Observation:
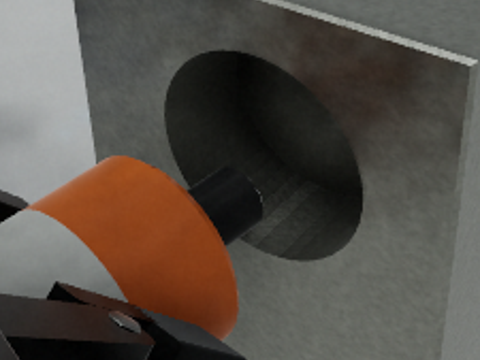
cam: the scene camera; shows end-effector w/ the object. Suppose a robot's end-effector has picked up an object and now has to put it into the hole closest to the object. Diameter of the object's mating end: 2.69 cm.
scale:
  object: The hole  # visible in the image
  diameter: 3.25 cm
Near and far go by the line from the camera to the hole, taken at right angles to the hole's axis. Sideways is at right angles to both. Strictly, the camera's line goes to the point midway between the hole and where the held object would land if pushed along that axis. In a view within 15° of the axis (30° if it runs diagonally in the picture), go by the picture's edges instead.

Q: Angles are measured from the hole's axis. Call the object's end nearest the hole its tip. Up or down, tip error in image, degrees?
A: Down 5°
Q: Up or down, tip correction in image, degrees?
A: Up 5°
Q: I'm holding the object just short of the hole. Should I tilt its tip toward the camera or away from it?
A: Away from the camera.
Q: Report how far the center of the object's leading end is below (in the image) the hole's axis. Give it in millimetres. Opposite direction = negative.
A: 2.2
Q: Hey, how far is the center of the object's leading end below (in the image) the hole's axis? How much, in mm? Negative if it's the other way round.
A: 2.2
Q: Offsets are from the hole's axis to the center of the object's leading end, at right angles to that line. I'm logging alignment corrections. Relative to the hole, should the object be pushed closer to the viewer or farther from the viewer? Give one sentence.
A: It should be pushed closer to the viewer.
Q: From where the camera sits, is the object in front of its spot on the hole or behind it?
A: behind
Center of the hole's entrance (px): [257, 159]
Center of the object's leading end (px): [241, 194]
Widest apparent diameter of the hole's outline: 243 px
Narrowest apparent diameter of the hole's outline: 157 px
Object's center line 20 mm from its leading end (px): [128, 272]
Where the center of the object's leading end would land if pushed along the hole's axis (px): [261, 177]
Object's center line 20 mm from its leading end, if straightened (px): [143, 279]
